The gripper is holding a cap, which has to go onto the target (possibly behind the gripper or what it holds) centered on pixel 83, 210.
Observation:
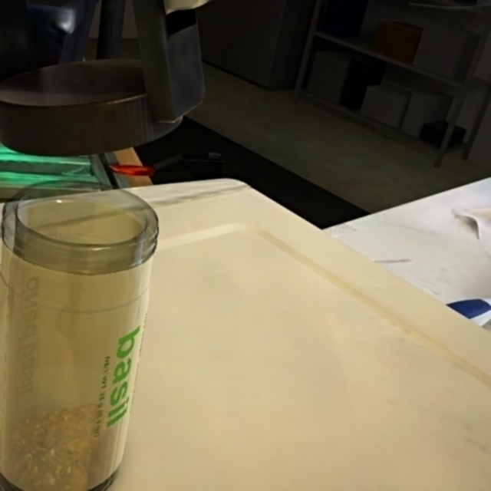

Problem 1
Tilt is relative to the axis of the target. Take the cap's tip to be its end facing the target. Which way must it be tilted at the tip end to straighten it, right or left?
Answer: left
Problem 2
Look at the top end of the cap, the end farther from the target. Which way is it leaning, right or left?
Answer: Left
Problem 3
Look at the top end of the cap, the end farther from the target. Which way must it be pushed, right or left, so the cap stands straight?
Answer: Right
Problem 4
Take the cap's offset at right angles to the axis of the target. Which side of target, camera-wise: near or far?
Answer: Far.
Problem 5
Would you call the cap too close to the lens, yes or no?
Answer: No
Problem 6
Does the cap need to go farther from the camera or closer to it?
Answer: Closer to the camera, by 3.3 mm.
